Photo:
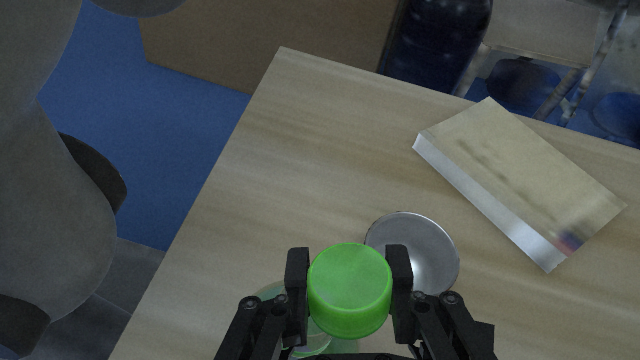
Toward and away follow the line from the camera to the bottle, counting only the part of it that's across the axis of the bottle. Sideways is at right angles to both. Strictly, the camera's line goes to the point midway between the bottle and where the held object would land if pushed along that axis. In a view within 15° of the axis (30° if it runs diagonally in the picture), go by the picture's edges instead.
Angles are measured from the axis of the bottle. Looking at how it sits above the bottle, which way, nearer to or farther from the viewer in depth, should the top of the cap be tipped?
Toward the viewer
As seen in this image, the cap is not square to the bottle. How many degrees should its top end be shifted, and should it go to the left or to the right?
14 degrees, to the right
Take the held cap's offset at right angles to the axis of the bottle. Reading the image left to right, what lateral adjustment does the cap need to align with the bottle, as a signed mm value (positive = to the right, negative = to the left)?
-13.0 mm
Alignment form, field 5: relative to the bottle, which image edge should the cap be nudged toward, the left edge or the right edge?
Left edge
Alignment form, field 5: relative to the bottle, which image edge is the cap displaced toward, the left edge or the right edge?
Right edge
